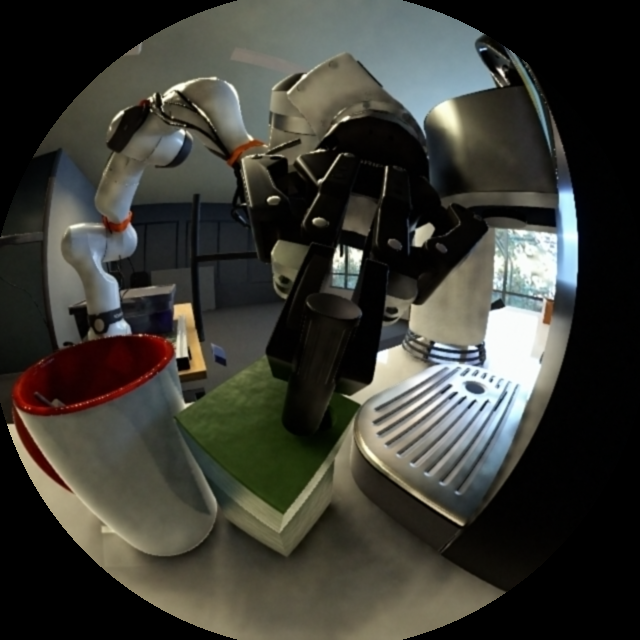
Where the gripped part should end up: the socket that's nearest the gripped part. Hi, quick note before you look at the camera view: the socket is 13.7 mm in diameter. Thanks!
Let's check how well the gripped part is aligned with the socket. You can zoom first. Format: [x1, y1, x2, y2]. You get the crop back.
[170, 290, 410, 530]
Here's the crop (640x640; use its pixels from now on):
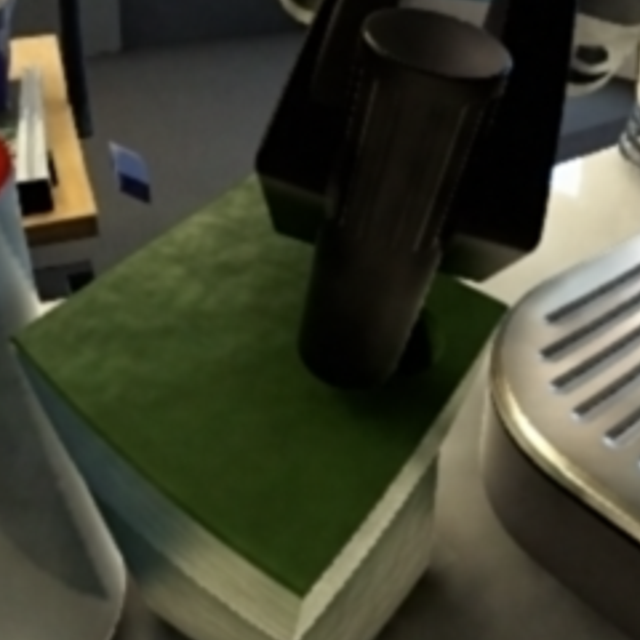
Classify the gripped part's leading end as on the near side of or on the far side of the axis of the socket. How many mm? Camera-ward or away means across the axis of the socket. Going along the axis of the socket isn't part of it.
near side, 6.3 mm
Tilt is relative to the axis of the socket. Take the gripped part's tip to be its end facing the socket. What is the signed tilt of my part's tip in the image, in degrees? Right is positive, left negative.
-3°
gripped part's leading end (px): x=348, y=347
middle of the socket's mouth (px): x=393, y=334
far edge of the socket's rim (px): x=401, y=297
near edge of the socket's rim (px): x=385, y=375
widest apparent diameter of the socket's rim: 103 px
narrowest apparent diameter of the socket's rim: 79 px
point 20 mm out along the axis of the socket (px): x=423, y=227
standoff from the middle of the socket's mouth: 3.3 mm
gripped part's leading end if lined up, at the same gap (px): x=398, y=319
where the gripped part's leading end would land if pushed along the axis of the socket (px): x=345, y=362
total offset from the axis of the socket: 8.2 mm
